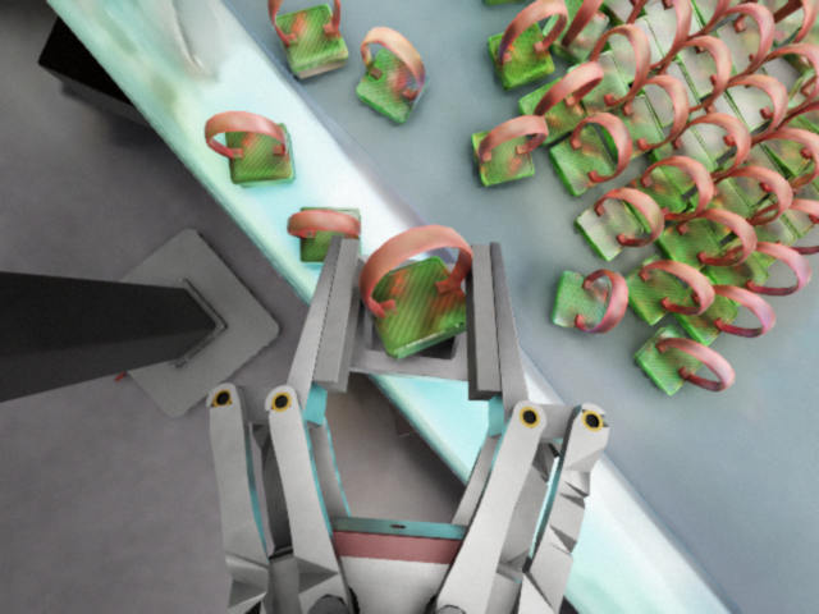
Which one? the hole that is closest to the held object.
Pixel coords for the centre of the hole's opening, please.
[413, 313]

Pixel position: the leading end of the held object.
[416, 309]

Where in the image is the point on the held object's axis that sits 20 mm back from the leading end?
[416, 285]

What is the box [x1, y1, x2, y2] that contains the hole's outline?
[357, 270, 466, 361]

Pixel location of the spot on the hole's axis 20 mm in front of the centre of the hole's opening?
[413, 302]

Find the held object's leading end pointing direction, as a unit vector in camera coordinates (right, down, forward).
[0.01, 0.54, 0.84]

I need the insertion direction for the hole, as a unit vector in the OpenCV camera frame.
[0.02, 0.28, 0.96]

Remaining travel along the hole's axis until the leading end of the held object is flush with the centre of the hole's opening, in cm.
Hard to tell from this far: roughly 0.00 to 1.30 cm. A closer look would help.

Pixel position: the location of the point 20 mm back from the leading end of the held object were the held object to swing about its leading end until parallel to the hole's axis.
[416, 297]

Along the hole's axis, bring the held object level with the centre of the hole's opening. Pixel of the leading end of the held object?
[416, 313]

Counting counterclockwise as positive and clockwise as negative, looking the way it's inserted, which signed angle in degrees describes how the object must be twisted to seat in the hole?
-31°

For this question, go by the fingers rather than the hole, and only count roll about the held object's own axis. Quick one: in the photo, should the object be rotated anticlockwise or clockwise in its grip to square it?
It should be rotated clockwise in its grip.

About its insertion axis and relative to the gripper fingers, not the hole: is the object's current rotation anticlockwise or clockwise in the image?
anticlockwise

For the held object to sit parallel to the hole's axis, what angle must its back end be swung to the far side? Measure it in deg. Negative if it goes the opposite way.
-16

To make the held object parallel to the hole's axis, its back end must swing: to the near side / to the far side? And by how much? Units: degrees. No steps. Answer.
16° to the near side

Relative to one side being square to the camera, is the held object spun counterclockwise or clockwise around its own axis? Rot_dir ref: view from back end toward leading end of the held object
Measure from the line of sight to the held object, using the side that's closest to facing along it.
Counterclockwise

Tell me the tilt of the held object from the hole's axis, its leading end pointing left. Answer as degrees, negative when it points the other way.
1

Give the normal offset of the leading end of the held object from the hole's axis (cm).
0.13
